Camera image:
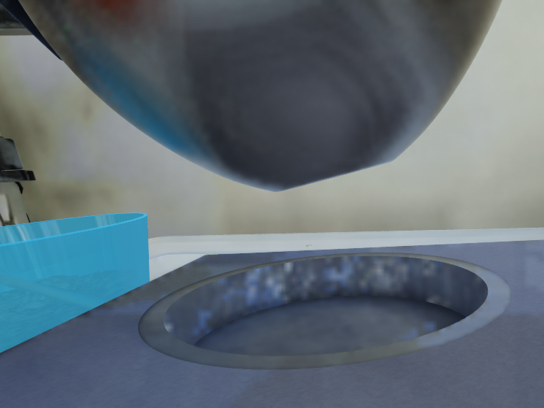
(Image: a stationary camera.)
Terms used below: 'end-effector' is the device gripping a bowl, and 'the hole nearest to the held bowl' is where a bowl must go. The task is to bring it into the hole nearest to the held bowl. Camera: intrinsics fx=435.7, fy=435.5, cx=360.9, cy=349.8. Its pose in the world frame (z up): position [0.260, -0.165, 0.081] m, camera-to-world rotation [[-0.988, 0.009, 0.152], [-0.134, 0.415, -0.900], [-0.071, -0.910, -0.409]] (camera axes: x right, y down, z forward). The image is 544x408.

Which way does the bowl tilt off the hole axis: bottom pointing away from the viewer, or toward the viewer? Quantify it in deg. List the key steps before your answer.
If it were straight, the bowl would be seen about 88° from end-on
It's seen about 90° from end-on
Its top leans 90 - 88 = 2° away from the viewer, so its bottom points toward the viewer
Final answer: toward, 2°
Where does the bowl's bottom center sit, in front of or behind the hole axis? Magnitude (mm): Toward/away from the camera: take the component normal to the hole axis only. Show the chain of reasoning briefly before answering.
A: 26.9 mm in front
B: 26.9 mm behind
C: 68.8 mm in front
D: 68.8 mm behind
Bottom at (332, 178), hole at (327, 290)
Gap along the axis ≈ 25.9 mm
Pushed straight in, it lands at (340, 265)
Its miss has a component of 23.4 px away from the viewer
Scale that way ≈ 0.87 px/mm
Offset = 23.4 / 0.87 = 26.9 mm
Final answer: B
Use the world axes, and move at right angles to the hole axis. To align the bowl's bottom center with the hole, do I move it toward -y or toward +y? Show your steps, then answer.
Move to the right ≈ -4.4 mm, along [-0.98, -0.21, 0.00]
Move away from the viewer ≈ -26.9 mm, along [0.21, -0.98, 0.00]
y: -4.4 × -0.21 + -26.9 × -0.98 = 27.3 mm
Final answer: +y
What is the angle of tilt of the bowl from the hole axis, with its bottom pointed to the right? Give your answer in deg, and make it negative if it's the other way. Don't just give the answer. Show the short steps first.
Bottom at (332, 178)
30 mm back along its center line: (304, 60)
If it were straight, that would be at (321, 56)
The difference has a component of 17.6 px to the left
At about 3.76 px/mm, that's 17.6 / 3.76 = 4.7 mm
Its top leans asin(4.7 / 30) = 9° that way, so its bottom points to the right
Final answer: 9
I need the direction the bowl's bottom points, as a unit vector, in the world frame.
[-0.16, 0.01, -0.99]
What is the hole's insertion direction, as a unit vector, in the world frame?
[0.00, 0.00, -1.00]
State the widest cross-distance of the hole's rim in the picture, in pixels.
325 px
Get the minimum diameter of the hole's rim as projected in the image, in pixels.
95 px
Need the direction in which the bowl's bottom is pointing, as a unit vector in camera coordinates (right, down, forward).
[0.23, 0.90, 0.37]
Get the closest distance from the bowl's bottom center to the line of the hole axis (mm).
27.3 mm
